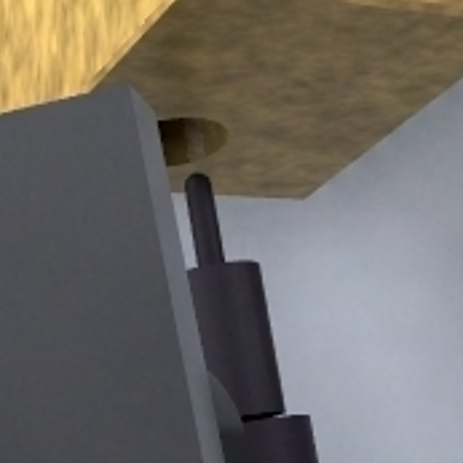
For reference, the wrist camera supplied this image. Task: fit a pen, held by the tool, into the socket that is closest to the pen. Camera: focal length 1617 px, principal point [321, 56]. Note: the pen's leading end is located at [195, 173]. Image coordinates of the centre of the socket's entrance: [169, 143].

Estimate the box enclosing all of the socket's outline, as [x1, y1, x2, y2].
[109, 117, 228, 168]
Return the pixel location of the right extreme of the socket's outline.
[229, 134]
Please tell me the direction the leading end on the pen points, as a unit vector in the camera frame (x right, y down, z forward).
[-0.19, -0.94, 0.28]
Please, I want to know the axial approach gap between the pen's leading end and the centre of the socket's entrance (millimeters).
2.9
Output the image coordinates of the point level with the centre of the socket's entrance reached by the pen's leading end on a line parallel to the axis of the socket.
[190, 140]
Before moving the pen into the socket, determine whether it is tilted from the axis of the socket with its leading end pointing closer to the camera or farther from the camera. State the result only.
Closer
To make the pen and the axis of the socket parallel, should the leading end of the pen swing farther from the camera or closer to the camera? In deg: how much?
9 degrees farther
